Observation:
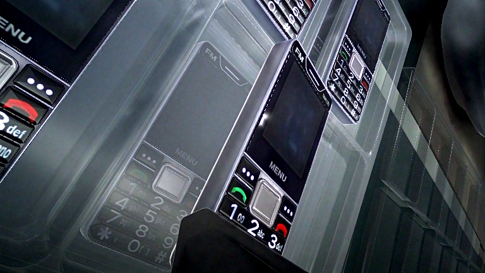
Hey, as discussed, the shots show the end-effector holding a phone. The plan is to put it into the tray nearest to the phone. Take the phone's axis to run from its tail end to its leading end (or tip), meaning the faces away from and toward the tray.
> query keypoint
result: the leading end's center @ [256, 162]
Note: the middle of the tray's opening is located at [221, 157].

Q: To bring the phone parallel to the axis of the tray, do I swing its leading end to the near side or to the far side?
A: far side
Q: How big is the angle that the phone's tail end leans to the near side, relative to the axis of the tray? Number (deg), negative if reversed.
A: -8
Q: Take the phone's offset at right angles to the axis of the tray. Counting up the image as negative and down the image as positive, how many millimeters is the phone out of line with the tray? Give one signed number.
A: +1 mm
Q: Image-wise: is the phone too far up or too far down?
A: Too far down
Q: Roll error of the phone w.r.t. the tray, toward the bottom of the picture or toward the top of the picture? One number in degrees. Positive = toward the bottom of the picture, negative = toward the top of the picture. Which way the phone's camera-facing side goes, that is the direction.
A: -1
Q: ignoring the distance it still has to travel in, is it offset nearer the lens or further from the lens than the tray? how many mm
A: further from the lens, 12 mm
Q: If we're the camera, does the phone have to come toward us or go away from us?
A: toward us
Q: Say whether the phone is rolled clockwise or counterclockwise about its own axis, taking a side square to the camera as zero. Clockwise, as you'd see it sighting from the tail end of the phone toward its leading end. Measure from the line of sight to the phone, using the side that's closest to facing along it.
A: clockwise
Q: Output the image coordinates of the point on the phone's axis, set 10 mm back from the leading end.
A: [273, 163]
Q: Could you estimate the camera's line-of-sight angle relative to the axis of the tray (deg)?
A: 36°
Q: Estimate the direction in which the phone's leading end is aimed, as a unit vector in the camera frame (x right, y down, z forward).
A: [-0.74, 0.00, 0.67]
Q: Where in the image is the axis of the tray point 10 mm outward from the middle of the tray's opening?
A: [233, 158]
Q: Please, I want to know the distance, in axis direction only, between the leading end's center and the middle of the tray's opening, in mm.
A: 13 mm
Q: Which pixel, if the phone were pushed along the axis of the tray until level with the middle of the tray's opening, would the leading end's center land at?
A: [240, 161]
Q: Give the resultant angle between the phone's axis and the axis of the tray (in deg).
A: 8°
